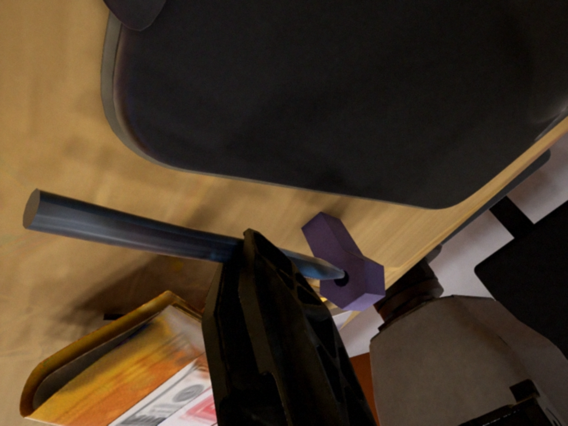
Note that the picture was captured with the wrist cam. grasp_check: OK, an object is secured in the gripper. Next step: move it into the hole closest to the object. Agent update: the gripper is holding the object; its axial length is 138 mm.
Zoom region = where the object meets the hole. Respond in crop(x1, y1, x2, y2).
crop(290, 230, 390, 330)
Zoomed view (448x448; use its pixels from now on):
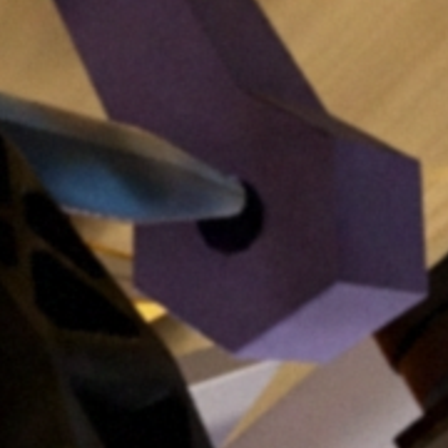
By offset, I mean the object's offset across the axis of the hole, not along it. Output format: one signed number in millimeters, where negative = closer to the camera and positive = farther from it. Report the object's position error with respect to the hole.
-4.7
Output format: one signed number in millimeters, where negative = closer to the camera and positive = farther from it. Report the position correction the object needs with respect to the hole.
4.7
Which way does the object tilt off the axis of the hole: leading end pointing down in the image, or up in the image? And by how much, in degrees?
0 deg
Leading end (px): (230, 197)
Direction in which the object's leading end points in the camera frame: [0.65, 0.23, 0.73]
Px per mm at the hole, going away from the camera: 7.4
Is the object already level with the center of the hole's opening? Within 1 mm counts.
No
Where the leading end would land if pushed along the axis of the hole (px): (266, 204)
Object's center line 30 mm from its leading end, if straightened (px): (74, 166)
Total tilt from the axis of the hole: 1 deg
